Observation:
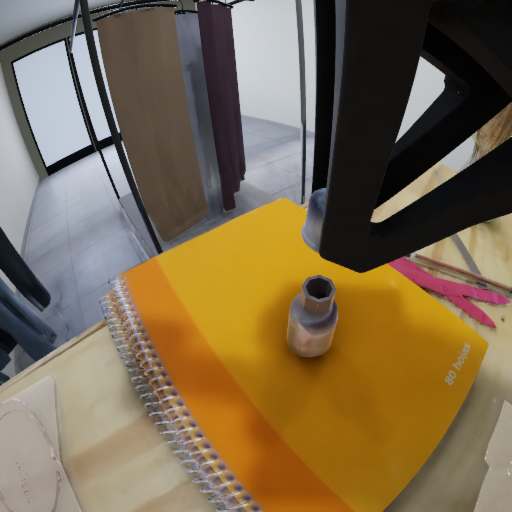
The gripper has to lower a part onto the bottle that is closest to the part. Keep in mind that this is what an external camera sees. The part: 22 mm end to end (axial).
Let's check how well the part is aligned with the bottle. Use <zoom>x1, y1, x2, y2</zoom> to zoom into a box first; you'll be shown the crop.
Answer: <zoom>270, 200, 400, 330</zoom>
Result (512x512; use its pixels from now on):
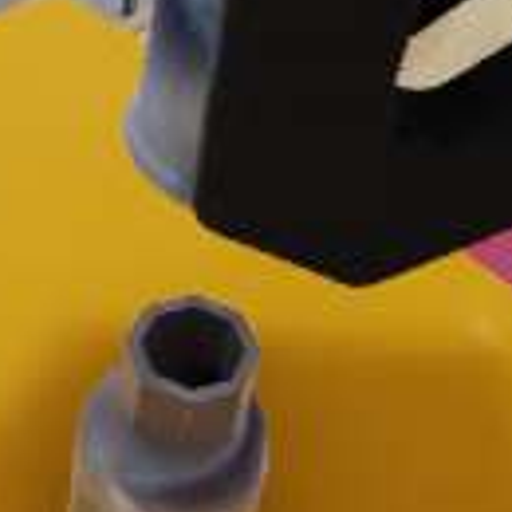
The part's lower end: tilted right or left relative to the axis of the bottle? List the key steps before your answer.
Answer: Lower end at [233, 146]
10 mm back along its center line: [261, 39]
If it were straight, that would be at [250, 36]
The difference has a component of 11.4 px right
At about 14.29 px/mm, that's 11.4 / 14.29 = 0.8 mm
Its top leans asin(0.8 / 10) = 5° that way, so its lower end points left
Answer: left
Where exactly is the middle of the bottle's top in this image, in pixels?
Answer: [192, 346]
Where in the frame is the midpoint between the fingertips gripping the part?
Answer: [257, 149]
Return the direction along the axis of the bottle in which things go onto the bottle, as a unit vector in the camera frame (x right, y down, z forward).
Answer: [0.06, 0.71, 0.70]
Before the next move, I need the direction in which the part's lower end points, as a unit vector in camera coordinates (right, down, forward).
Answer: [-0.01, 0.70, 0.72]
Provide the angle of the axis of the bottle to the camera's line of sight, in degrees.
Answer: 39°
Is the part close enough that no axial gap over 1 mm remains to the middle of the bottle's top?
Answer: no
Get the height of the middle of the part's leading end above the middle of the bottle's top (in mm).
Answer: 23.7 mm
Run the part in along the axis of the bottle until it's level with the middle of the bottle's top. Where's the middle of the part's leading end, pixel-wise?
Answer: [197, 343]
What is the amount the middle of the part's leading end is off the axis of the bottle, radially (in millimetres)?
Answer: 0.6 mm
